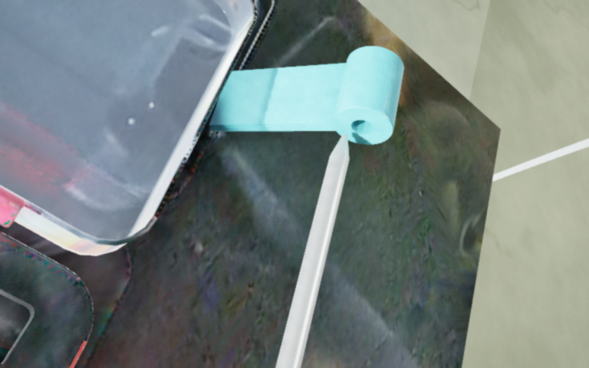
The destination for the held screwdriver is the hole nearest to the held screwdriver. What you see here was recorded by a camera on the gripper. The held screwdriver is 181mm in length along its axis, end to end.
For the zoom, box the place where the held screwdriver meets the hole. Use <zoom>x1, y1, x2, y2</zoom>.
<zoom>300, 90, 450, 240</zoom>
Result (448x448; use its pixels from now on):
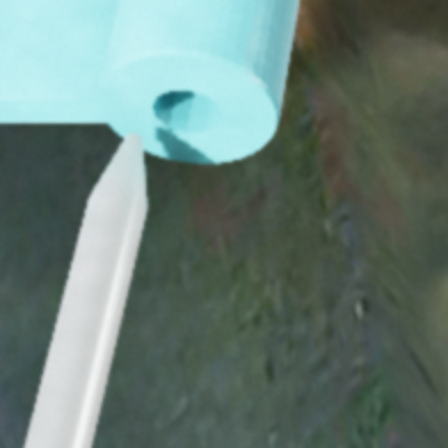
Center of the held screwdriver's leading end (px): (134, 138)
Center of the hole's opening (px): (187, 111)
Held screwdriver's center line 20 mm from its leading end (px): (90, 308)
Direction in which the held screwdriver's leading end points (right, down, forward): [0.24, -0.81, 0.53]
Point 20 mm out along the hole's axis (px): (151, 288)
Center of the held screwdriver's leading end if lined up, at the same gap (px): (181, 138)
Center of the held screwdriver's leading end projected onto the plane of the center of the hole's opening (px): (140, 111)
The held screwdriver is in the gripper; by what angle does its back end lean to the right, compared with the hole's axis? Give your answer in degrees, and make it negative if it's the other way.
-2
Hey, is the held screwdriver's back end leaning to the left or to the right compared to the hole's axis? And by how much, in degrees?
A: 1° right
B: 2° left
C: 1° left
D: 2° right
B
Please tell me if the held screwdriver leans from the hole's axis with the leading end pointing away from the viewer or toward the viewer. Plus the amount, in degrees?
3° away
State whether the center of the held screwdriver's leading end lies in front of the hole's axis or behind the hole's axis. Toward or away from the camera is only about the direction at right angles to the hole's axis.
Behind
